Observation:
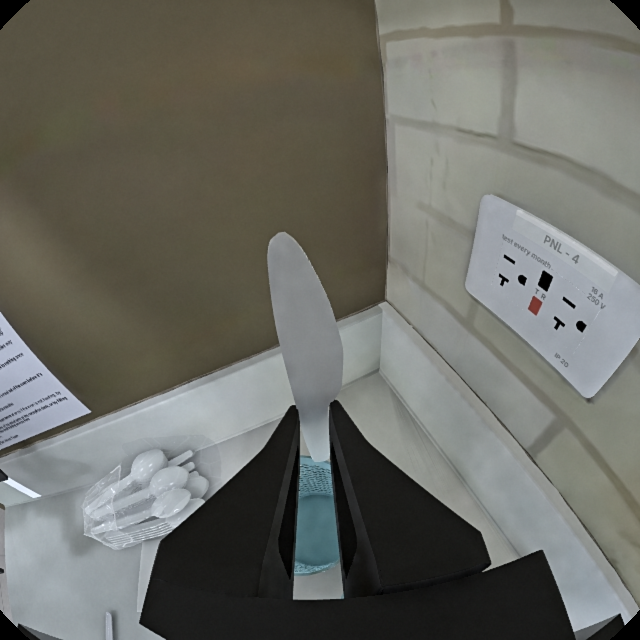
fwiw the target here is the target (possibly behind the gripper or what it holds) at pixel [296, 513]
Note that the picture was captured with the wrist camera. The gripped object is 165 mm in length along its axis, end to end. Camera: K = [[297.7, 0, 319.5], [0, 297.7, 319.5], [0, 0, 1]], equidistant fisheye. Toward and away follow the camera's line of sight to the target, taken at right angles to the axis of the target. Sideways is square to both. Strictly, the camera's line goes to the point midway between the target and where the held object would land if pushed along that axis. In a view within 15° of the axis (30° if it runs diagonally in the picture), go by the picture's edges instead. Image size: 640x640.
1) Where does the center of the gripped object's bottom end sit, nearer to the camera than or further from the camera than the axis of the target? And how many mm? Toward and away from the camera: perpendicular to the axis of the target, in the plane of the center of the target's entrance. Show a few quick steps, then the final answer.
Leading end at (321, 460), target at (296, 513)
Gap along the axis ≈ 27.8 mm
Pushed straight in, it lands at (325, 472)
Its miss has a component of 21.6 px further from the camera
Scale that way ≈ 1.32 px/mm
Offset = 21.6 / 1.32 = 16.4 mm
Answer: further, 16.4 mm

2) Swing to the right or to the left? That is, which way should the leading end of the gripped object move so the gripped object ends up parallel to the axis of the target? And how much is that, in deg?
right, 1 deg

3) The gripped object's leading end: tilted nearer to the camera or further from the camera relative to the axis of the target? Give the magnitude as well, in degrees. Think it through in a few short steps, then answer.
Leading end at (321, 460)
50 mm back along its center line: (318, 438)
If it were straight, that would be at (310, 427)
The difference has a component of 13.2 px nearer to the camera
At about 1.81 px/mm, that's 13.2 / 1.81 = 7.3 mm
Its back end leans asin(7.3 / 50) = 8° that way, so its leading end points further from the camera
Answer: further, 8 deg

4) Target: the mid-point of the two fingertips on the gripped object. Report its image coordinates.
(314, 414)

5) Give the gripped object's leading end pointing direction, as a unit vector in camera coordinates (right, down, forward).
[0.03, 0.63, 0.77]

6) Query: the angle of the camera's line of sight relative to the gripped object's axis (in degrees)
13 deg
